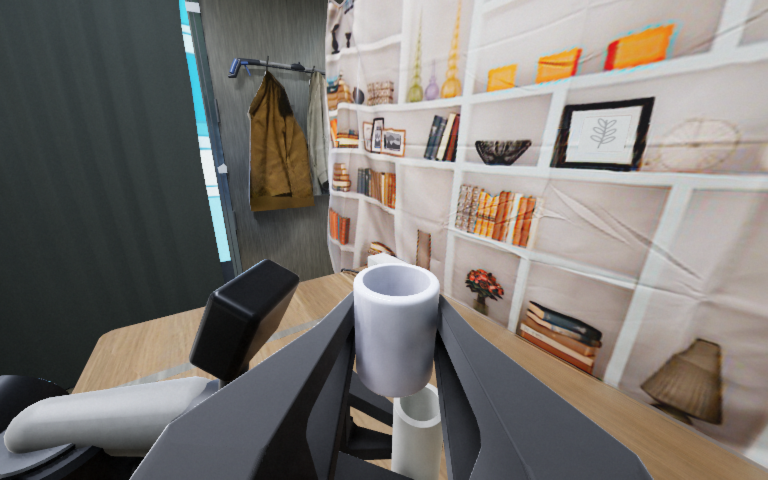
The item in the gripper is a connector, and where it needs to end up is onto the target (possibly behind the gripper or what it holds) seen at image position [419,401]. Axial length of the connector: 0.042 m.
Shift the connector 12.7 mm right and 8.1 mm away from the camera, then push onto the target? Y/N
Yes. It's already straight, so go ahead.

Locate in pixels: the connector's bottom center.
[394, 365]

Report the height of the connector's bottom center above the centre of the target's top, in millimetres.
28.0 mm

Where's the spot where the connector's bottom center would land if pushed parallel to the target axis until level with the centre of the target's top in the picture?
[392, 413]

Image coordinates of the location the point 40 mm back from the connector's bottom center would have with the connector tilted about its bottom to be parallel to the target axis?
[396, 283]

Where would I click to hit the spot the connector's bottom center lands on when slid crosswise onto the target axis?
[423, 355]
